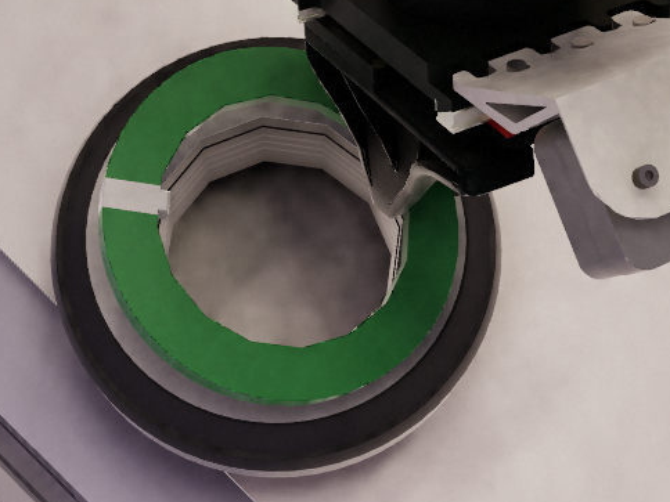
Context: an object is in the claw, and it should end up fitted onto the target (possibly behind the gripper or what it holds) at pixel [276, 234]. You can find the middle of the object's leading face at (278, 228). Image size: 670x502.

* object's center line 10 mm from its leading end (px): (285, 220)
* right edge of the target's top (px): (472, 229)
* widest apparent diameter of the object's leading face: 359 px
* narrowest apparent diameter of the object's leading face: 334 px
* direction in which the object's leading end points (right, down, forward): [-0.28, 0.21, 0.94]
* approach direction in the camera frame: [-0.03, 0.23, 0.97]
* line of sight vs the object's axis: 20.5 deg
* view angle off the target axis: 16.2 deg
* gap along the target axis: 0.0180 m
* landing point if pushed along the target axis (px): (279, 242)
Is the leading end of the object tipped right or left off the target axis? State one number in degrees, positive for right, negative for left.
-14.1
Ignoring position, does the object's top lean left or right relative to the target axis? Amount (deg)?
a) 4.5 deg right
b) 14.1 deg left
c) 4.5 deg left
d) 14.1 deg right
d
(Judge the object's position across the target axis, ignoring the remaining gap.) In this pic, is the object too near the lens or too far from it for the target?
Too near
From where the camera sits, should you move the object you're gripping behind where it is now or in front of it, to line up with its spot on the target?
Behind
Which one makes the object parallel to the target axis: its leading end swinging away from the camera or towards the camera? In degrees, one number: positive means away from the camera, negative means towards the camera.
-1.4
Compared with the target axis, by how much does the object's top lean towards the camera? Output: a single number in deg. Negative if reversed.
1.4
